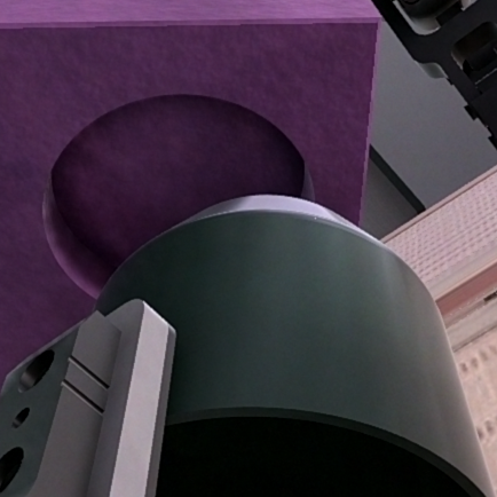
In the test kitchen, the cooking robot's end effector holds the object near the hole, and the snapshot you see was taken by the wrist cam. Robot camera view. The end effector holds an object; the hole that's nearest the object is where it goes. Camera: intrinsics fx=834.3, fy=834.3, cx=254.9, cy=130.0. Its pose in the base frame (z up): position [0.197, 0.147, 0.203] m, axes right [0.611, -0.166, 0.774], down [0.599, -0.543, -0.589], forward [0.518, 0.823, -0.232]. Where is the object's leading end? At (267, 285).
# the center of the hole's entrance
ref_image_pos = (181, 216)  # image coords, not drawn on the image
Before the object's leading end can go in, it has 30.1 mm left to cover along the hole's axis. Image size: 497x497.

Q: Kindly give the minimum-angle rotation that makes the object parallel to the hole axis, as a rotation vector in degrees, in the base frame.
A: [-7, 1, 3]
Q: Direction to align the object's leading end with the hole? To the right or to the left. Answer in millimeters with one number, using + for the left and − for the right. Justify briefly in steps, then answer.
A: Leading end at (267, 285), hole at (181, 216)
Gap along the axis ≈ 30.1 mm
Pushed straight in, it lands at (255, 210)
Its miss has a component of 74.0 px to the right
Scale that way ≈ 3.93 px/mm
Offset = 74.0 / 3.93 = 18.8 mm
=> +18.8
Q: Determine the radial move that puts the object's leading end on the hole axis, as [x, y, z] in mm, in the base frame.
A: [-11.5, 1.3, -14.9]
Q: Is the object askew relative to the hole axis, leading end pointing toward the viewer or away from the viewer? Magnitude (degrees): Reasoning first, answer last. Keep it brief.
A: If it were straight, the object would be seen about 39° from end-on
It's seen about 40° from end-on
Its tail end leans 40 - 39 = 1° away from the viewer, so its leading end points toward the viewer
=> 1° toward
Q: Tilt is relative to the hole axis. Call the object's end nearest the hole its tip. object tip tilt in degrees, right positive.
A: 7
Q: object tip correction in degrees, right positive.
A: -7
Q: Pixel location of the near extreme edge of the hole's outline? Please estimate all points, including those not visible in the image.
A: (165, 95)
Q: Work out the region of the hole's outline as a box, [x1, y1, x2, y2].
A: [43, 94, 315, 320]
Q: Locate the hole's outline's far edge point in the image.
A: (194, 319)
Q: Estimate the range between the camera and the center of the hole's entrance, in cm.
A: 21.4 cm
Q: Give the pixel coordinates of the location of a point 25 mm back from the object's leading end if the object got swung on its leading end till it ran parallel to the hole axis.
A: (281, 365)
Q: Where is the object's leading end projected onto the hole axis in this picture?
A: (183, 292)
